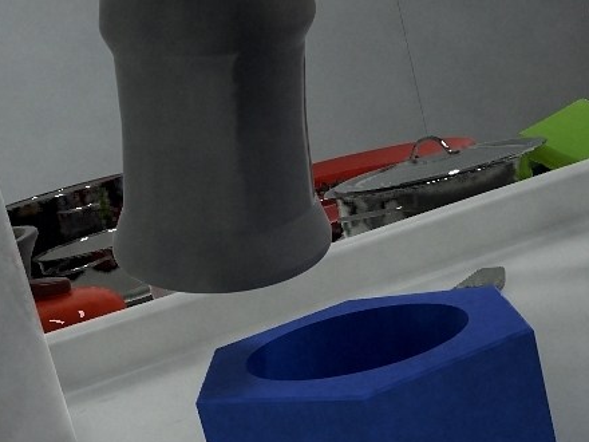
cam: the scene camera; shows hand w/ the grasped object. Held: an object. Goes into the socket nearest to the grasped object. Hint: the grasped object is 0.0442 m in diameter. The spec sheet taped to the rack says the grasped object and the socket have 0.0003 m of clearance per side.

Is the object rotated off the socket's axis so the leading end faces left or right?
Left
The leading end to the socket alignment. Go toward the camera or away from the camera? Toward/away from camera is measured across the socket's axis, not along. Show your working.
Leading end at [221, 244], socket at [353, 339]
Gap along the axis ≈ 24.9 mm
Pushed straight in, it lands at [251, 358]
Its miss has a component of 5.8 px away from the camera
Scale that way ≈ 1.28 px/mm
Offset = 5.8 / 1.28 = 4.5 mm
Answer: Toward
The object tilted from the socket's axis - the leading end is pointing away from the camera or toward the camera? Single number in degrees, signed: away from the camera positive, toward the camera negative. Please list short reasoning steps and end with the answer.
If it were straight, the object would be seen about 82° from end-on
It's seen about 65° from end-on
Its back end leans 82 - 65 = 17° toward the camera, so its leading end points away from the camera
Answer: 17
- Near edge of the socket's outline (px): [368, 370]
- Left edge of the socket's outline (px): [245, 365]
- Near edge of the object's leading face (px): [221, 295]
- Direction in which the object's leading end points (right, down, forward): [0.09, 0.86, 0.49]
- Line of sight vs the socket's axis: 75°
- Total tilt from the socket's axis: 20°
